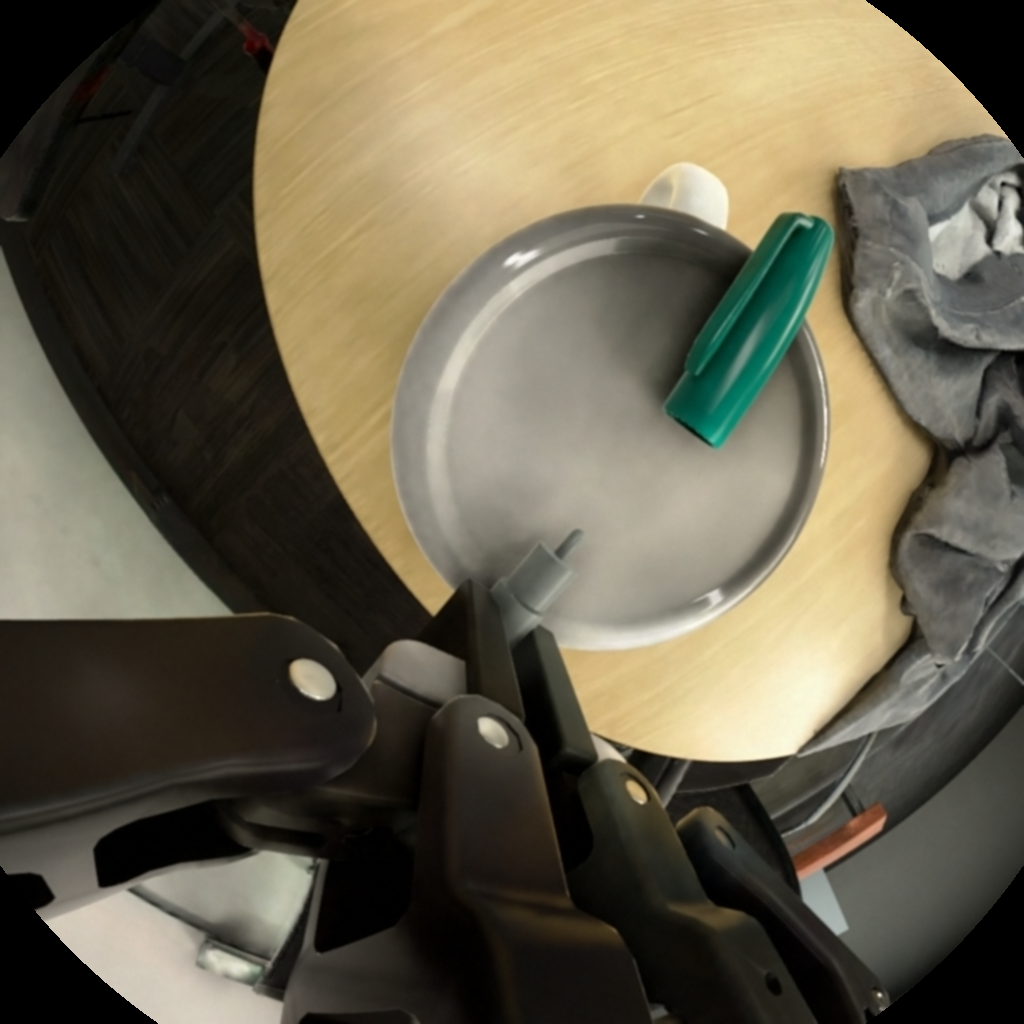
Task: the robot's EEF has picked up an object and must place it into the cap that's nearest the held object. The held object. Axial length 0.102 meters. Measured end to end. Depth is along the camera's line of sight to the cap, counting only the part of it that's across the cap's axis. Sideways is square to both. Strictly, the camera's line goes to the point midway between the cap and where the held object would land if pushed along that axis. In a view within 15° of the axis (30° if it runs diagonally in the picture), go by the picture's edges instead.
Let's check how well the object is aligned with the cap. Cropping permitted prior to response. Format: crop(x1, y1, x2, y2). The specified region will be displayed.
crop(460, 390, 820, 750)
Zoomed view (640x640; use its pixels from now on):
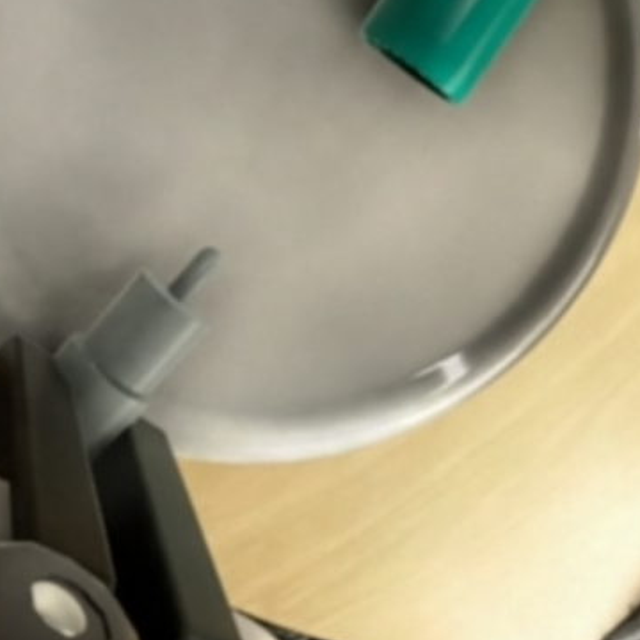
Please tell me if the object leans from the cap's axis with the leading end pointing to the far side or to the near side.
far side
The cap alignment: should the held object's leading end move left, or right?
right
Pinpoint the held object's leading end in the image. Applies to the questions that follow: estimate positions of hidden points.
x=218, y=249
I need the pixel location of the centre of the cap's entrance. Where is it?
x=408, y=69
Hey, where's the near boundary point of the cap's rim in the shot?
x=412, y=66
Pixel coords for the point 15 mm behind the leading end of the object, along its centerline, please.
x=125, y=355
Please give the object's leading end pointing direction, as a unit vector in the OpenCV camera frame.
[0.63, -0.76, -0.15]
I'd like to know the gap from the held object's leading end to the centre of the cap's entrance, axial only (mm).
26.4
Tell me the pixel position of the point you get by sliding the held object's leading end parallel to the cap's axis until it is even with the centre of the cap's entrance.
x=369, y=40
